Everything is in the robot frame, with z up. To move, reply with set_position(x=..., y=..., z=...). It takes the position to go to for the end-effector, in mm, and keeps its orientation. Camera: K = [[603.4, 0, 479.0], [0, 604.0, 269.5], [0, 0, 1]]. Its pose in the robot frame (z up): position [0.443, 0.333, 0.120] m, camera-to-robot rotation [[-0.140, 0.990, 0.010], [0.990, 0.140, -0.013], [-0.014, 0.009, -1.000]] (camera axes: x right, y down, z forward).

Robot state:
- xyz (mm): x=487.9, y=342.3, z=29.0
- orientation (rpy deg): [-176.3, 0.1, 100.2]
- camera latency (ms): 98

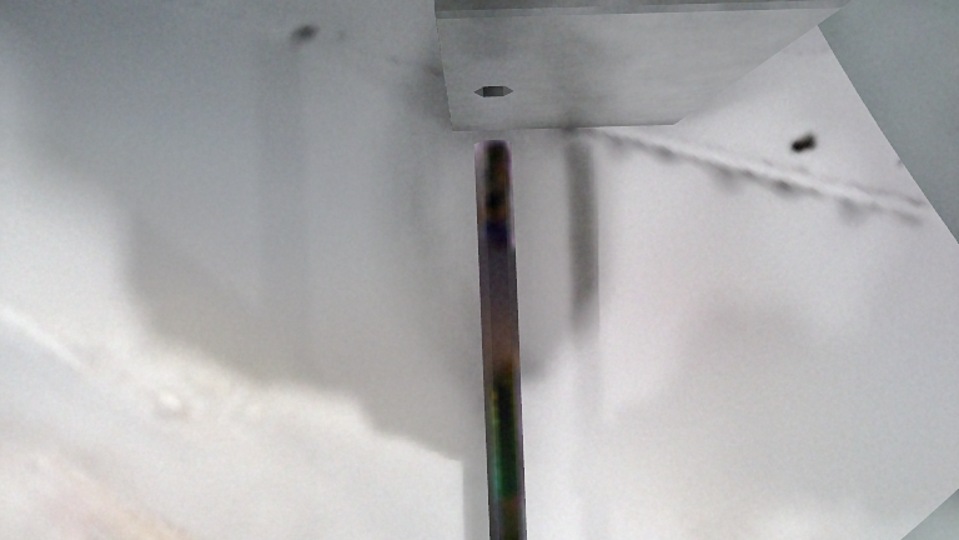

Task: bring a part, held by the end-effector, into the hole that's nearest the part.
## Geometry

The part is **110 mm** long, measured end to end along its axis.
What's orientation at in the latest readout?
[-176.3, 0.1, 100.2]
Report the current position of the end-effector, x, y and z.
x=487.9, y=342.3, z=29.0
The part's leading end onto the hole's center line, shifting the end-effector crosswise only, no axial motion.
set_position(x=487.8, y=342.8, z=25.8)
